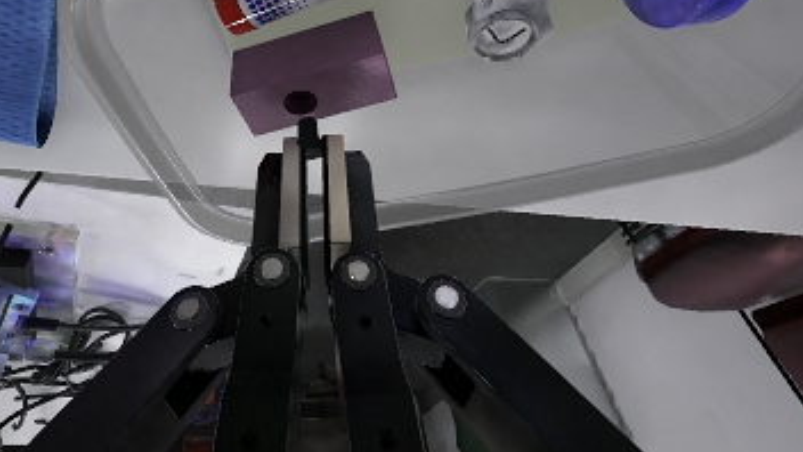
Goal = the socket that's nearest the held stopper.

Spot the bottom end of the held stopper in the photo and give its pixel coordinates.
(307, 119)
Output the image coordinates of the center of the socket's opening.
(300, 103)
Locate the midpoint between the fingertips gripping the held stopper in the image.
(313, 153)
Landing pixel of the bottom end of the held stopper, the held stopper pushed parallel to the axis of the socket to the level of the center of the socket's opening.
(305, 102)
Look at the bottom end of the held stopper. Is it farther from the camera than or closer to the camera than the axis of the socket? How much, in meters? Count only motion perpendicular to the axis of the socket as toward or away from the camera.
0.000 m
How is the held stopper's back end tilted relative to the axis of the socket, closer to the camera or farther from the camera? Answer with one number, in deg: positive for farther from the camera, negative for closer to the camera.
16.6
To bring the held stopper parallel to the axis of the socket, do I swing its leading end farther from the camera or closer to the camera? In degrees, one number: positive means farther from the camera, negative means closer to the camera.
16.6
